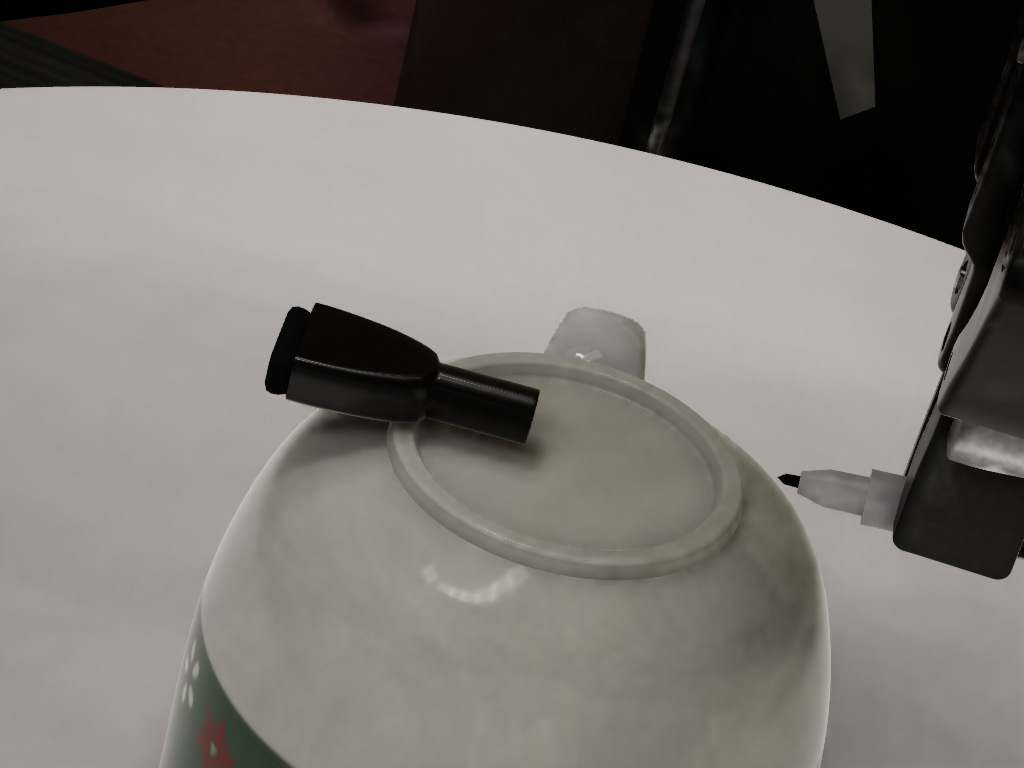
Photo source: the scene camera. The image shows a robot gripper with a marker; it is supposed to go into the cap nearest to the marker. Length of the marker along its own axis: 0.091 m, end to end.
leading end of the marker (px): (776, 477)
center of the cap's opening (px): (533, 417)
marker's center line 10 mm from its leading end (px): (832, 489)
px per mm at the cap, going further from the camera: 0.1
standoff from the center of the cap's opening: 44 mm
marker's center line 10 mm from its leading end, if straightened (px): (831, 492)
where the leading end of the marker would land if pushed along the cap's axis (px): (534, 411)

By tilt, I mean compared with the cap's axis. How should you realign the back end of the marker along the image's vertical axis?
Tilt it down

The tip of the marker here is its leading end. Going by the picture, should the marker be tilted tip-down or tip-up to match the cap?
tip-up

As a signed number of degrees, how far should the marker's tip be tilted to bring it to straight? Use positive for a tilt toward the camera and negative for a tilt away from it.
+3°
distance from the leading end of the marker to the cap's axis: 2 mm
